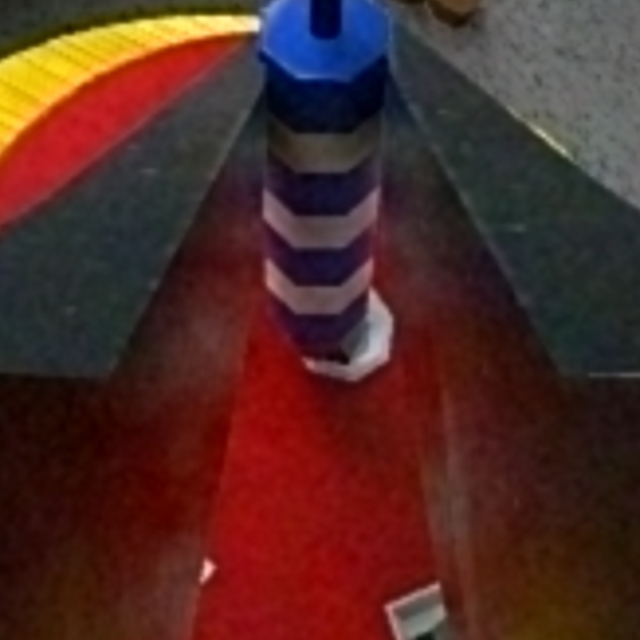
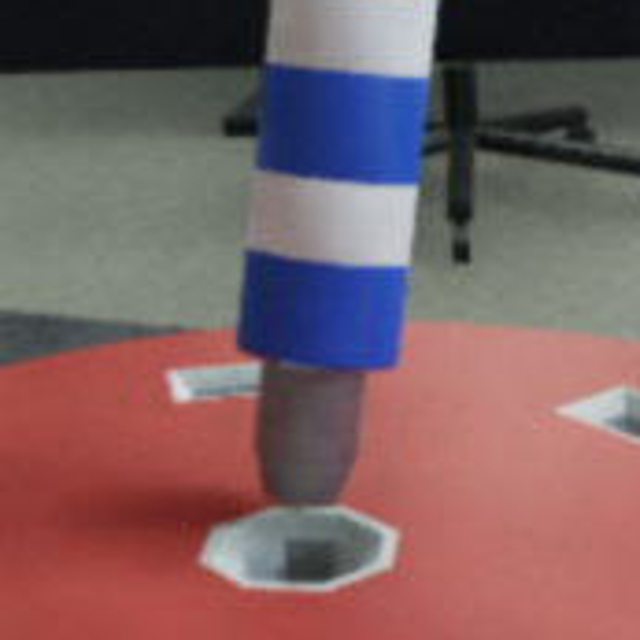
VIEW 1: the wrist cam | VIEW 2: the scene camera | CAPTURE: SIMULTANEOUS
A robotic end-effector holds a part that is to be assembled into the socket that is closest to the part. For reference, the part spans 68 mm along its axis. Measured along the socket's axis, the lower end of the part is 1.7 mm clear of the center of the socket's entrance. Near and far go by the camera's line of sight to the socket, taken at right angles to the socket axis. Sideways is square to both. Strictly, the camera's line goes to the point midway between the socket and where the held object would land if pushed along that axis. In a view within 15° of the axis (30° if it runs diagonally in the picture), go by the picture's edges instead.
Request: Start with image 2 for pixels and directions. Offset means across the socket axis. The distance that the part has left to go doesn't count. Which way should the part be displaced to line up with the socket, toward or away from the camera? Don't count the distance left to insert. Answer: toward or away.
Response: toward
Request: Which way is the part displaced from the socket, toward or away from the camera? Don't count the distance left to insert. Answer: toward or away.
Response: away
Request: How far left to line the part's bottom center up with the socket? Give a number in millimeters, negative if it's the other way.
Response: 0.4
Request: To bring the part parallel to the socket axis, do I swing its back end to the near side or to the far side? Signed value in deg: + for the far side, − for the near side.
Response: -10.3
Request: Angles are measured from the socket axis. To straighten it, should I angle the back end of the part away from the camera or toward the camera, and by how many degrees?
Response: Toward the camera, 10.3 degrees
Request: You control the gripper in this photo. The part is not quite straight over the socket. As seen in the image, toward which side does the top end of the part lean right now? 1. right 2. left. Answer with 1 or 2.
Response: 1
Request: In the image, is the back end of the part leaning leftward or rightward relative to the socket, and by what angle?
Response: Rightward, 10.3°
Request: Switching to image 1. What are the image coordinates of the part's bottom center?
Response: (317, 340)
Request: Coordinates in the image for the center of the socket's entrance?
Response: (341, 325)
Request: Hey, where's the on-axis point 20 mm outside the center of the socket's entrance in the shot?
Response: (386, 248)
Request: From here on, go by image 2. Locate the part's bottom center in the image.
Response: (300, 499)
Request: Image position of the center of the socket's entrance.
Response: (298, 547)
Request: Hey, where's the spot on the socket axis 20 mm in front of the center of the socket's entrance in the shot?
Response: (278, 290)
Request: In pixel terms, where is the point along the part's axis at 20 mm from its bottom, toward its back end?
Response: (327, 240)
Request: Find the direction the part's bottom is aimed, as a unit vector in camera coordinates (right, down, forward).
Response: [-0.09, 0.99, 0.06]
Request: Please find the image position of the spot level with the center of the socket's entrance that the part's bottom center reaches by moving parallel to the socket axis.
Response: (301, 519)
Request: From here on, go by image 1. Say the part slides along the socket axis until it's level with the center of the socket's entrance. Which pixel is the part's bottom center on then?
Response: (313, 346)
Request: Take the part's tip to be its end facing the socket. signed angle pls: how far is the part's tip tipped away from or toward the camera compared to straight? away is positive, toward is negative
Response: +7.1°
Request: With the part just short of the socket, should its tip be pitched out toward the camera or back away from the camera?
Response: Out toward the camera
